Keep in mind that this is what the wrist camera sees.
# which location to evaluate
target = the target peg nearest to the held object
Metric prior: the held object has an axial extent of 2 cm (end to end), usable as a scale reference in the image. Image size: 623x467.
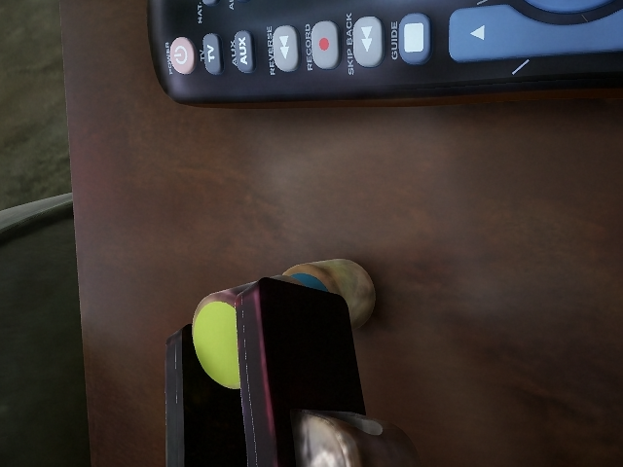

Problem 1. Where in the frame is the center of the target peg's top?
[304, 304]

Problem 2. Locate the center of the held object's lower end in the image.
[289, 316]

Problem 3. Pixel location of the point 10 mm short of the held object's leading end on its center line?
[256, 329]

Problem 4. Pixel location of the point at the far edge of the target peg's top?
[272, 313]

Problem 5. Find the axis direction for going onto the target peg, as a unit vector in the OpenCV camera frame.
[0.51, -0.03, 0.86]

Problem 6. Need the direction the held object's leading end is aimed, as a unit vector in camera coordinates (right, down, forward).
[0.62, -0.13, 0.77]

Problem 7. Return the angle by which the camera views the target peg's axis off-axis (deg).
33

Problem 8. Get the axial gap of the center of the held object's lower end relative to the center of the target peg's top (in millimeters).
7

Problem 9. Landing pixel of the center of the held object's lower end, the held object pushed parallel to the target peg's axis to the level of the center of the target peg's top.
[305, 312]

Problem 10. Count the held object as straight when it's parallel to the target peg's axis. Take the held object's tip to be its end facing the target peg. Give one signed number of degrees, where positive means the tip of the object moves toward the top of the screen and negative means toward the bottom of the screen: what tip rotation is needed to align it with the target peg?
-3

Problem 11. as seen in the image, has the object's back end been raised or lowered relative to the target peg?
it's been lowered.

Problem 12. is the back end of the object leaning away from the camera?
yes

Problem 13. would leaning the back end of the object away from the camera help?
no

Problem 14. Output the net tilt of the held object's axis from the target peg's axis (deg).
10
